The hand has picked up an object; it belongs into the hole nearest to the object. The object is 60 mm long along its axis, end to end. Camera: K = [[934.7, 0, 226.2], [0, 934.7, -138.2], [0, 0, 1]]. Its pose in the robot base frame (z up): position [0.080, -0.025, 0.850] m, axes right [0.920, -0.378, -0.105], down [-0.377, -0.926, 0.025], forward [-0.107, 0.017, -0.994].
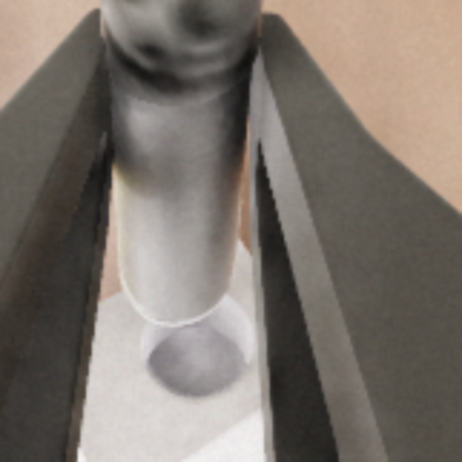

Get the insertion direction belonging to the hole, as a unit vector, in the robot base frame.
[-0.41, -0.73, -0.54]
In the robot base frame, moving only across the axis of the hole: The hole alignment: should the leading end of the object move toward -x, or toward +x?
+x
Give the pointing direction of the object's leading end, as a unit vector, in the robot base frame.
[-0.40, -0.73, -0.56]
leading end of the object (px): [176, 281]
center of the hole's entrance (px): [197, 340]
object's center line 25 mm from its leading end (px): [176, 172]
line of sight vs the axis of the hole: 28.3°
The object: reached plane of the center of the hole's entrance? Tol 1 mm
no
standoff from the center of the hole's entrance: 18.0 mm
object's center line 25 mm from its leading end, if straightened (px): [178, 169]
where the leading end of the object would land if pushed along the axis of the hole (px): [174, 348]
